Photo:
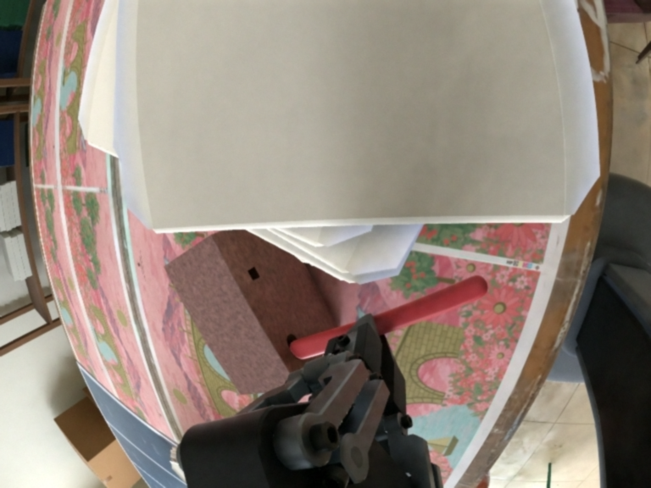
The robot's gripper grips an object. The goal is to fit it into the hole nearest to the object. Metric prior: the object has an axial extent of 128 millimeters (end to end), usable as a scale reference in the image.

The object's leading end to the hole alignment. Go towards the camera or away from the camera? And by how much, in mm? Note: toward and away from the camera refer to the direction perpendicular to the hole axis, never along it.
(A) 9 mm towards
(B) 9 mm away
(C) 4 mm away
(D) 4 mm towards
B
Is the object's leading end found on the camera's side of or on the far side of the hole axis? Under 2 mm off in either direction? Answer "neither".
camera's side
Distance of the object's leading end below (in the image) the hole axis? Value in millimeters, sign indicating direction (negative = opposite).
3
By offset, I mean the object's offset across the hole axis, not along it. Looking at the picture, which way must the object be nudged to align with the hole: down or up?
Up
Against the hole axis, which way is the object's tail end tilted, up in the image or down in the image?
up
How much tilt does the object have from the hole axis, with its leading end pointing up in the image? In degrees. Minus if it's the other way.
-3
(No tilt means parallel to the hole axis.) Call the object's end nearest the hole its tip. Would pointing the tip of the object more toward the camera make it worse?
No
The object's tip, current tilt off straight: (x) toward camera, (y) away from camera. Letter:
y
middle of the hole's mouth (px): (295, 346)
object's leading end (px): (292, 351)
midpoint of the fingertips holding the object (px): (372, 324)
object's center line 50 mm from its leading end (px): (353, 333)
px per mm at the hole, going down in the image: 1.4
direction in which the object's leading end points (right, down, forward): [-0.75, 0.42, 0.51]
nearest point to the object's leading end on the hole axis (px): (299, 345)
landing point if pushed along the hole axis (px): (288, 352)
